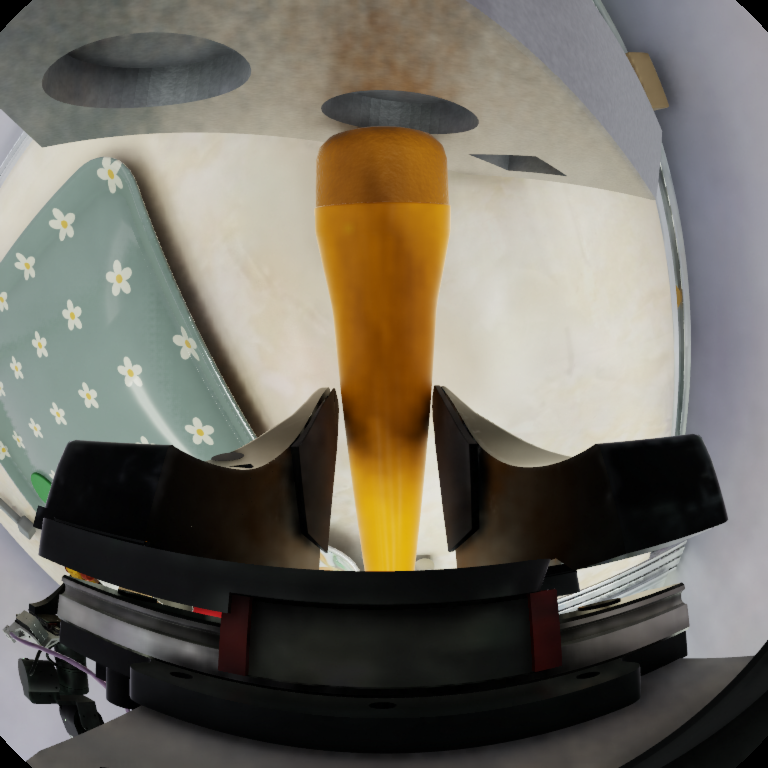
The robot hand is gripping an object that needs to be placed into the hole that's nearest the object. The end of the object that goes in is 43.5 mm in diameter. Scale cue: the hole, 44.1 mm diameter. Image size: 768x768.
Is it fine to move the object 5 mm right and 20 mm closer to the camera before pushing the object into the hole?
Not yet. Swing the object's rear end 6° left, pivoting on its leading end. Then make that move, and push it straight in.

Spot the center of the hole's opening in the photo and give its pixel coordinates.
x=399, y=115

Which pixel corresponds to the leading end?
x=380, y=131

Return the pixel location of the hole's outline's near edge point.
x=404, y=91

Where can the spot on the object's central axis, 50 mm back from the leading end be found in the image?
x=383, y=272

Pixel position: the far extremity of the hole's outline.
x=396, y=132

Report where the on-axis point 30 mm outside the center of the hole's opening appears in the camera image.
x=390, y=213

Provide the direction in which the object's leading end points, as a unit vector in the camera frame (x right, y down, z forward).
[-0.02, -0.89, -0.45]

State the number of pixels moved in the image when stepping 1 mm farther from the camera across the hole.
0.9

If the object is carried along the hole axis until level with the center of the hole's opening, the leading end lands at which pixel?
x=380, y=129
